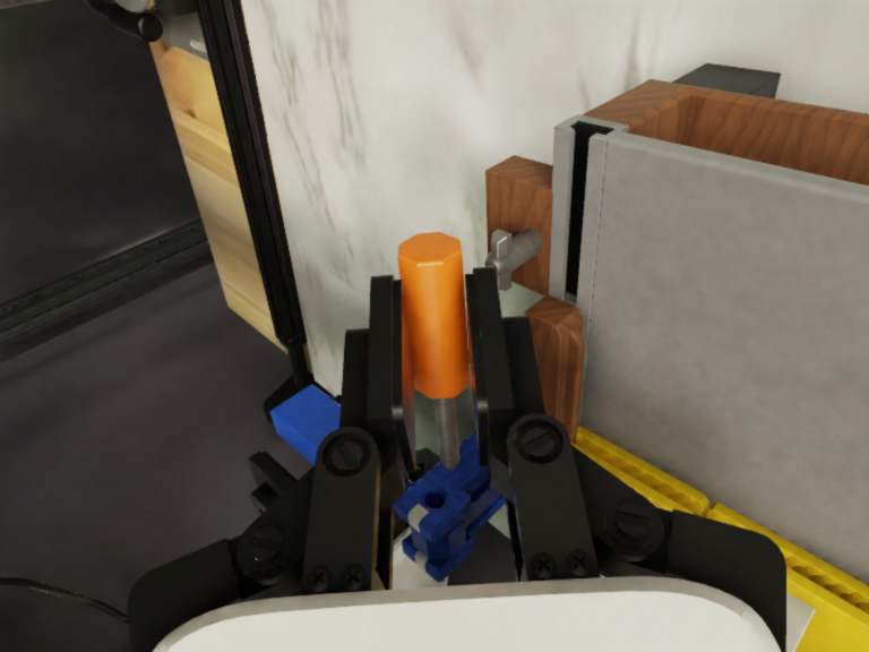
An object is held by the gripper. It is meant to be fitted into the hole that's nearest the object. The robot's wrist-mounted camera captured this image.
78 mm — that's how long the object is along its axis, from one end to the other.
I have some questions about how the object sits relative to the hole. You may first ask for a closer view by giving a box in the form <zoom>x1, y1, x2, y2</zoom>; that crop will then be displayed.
<zoom>380, 390, 540, 550</zoom>
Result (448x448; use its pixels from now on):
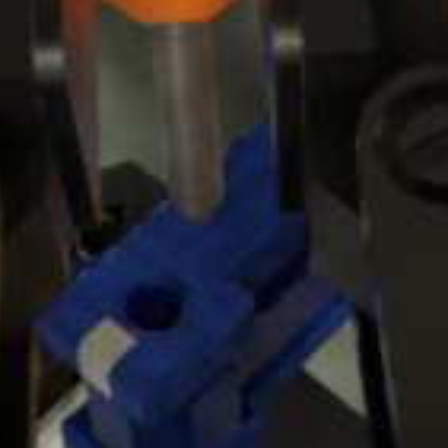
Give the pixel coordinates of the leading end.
x=198, y=214
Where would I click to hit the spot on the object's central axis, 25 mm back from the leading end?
x=182, y=51
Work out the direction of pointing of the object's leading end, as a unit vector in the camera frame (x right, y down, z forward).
[0.08, 0.80, 0.60]
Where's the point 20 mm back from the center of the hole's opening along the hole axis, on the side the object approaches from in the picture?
x=139, y=188
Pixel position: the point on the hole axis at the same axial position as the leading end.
x=142, y=209
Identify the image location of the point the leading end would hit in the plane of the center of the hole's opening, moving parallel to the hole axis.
x=205, y=307
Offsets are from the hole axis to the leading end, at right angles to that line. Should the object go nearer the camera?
No
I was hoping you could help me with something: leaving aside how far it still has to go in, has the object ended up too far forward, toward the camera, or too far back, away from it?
forward
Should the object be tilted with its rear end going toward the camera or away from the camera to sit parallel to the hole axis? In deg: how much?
toward, 1°
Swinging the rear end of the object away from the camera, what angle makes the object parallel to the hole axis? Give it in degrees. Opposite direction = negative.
-1
